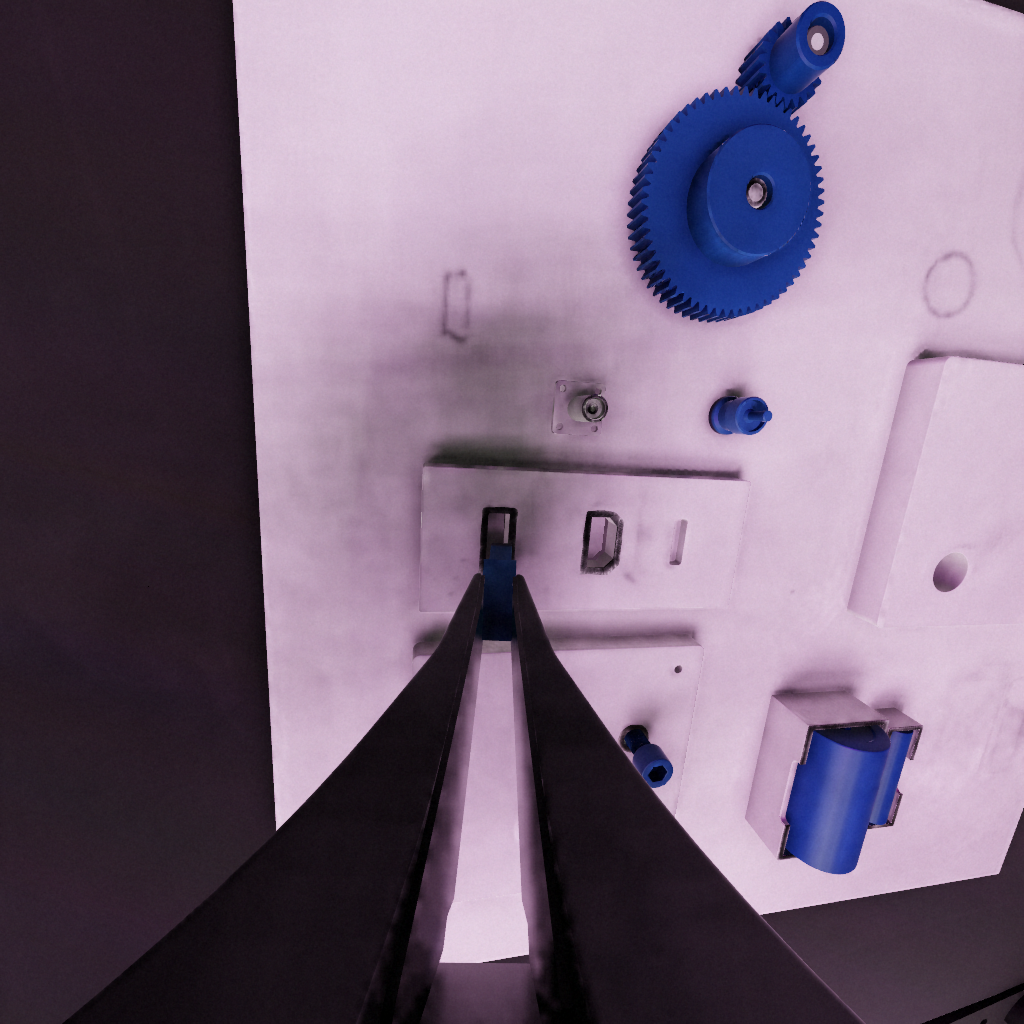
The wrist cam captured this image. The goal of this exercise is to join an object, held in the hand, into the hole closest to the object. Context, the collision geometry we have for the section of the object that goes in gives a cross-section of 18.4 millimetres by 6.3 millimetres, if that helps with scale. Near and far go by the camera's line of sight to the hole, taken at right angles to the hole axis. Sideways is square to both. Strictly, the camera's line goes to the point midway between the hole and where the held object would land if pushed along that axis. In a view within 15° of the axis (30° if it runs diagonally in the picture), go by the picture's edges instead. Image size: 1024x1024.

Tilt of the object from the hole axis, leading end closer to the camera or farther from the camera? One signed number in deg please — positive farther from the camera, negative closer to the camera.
-8.5

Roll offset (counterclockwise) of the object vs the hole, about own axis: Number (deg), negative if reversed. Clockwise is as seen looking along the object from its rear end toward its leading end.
3.4

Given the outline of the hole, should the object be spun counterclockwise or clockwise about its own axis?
Clockwise

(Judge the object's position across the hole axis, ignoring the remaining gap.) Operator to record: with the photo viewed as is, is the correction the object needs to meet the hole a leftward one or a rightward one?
Rightward

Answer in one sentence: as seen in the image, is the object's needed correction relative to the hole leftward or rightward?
Its needed correction is rightward.

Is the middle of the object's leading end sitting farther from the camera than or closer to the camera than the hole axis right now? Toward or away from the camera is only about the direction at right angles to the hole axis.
Farther

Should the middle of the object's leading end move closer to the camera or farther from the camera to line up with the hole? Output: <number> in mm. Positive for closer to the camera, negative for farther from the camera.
5

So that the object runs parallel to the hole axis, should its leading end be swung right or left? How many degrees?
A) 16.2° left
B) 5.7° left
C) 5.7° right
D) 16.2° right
A

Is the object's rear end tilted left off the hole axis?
Yes
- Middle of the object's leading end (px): (500, 568)
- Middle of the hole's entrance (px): (497, 541)
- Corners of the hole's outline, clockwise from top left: (488, 512), (510, 513), (506, 569), (484, 569)
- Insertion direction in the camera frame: [-0.18, -0.22, 0.96]
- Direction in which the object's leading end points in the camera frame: [0.02, -0.46, 0.89]
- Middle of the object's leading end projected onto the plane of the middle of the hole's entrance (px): (496, 558)
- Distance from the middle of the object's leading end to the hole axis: 6 mm
